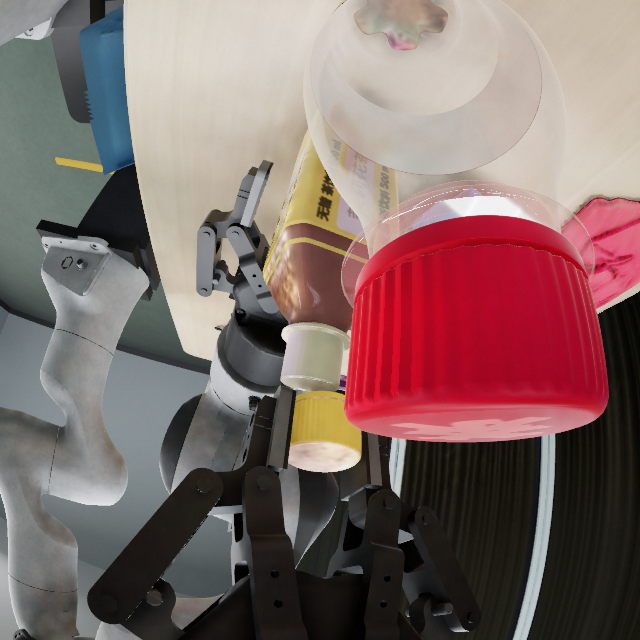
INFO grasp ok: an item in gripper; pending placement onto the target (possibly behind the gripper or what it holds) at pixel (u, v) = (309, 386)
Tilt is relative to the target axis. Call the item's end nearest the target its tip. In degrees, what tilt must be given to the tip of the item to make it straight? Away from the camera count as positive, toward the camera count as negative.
-23°
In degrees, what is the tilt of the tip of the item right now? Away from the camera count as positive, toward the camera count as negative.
+23°
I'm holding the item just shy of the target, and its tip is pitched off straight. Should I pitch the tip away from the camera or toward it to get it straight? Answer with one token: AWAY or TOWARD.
TOWARD
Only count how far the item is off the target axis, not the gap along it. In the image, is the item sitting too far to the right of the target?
Yes
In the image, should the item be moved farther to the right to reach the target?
No
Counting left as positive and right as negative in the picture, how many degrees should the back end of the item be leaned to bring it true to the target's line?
3°
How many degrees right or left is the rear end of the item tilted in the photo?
3° right.
